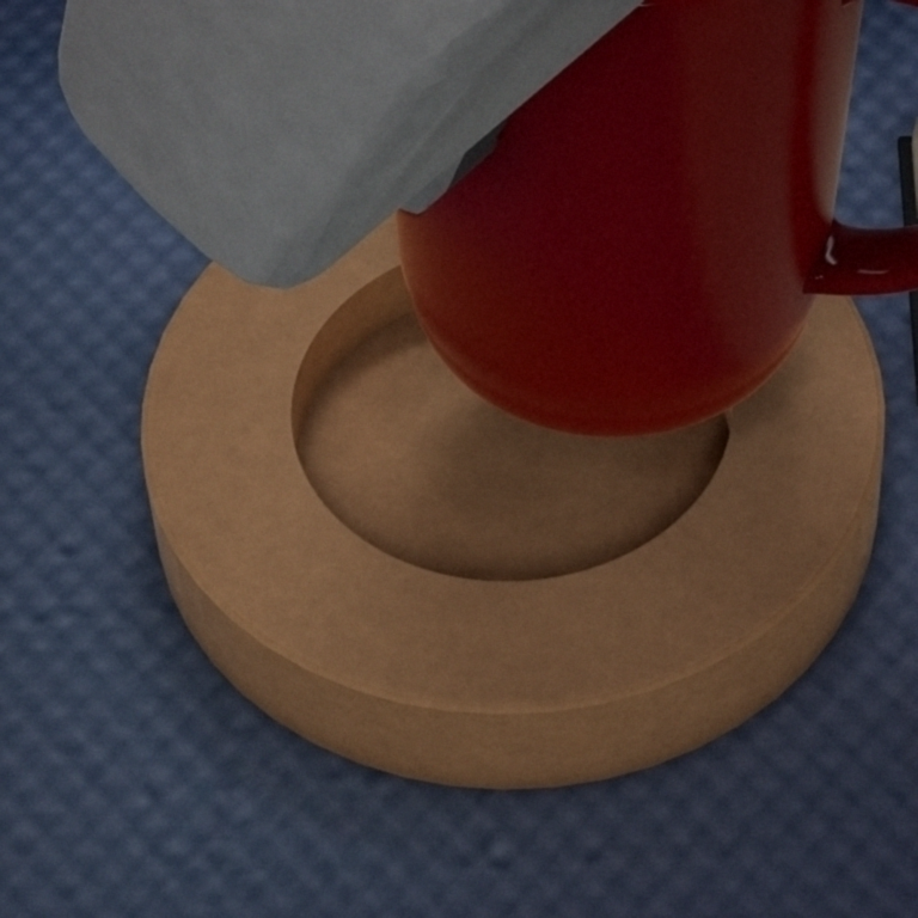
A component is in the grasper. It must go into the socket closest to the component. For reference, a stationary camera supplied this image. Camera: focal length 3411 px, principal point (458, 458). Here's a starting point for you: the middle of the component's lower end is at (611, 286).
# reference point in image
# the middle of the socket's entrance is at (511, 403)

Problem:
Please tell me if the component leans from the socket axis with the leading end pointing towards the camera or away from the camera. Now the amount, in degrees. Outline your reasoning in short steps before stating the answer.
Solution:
Leading end at (611, 286)
50 mm back along its center line: (617, 58)
If it were straight, that would be at (608, 55)
The difference has a component of 3.7 px towards the camera
At about 4.96 px/mm, that's 3.7 / 4.96 = 0.7 mm
Its top leans asin(0.7 / 50) = 1° that way, so its leading end points away from the camera
Answer: Away, 1 deg

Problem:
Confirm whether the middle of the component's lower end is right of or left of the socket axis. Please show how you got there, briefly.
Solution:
Leading end at (611, 286), socket at (511, 403)
Gap along the axis ≈ 17.2 mm
Pushed straight in, it lands at (612, 357)
Its miss has a component of 102.4 px right
Scale that way ≈ 6.33 px/mm
Offset = 102.4 / 6.33 = 16.2 mm
Answer: Right

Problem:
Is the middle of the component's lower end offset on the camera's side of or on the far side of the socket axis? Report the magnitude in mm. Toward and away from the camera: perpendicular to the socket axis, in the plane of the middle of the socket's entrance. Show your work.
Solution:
Leading end at (611, 286), socket at (511, 403)
Gap along the axis ≈ 17.2 mm
Pushed straight in, it lands at (612, 357)
Its miss has a component of 42.6 px away from the camera
Scale that way ≈ 4.87 px/mm
Offset = 42.6 / 4.87 = 8.7 mm
Answer: Far side, 8.7 mm

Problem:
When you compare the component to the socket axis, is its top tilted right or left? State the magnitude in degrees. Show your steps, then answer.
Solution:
Leading end at (611, 286)
50 mm back along its center line: (617, 58)
If it were straight, that would be at (608, 55)
The difference has a component of 9.1 px right
At about 6.99 px/mm, that's 9.1 / 6.99 = 1.3 mm
Its top leans asin(1.3 / 50) = 1° that way, so its leading end points left
Answer: Right, 1 deg
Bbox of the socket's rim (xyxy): [290, 239, 731, 580]
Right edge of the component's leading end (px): (808, 283)
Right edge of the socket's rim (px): (732, 396)
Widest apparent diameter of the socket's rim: 442 px
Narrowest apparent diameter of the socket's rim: 340 px
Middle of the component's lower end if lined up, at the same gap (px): (507, 332)
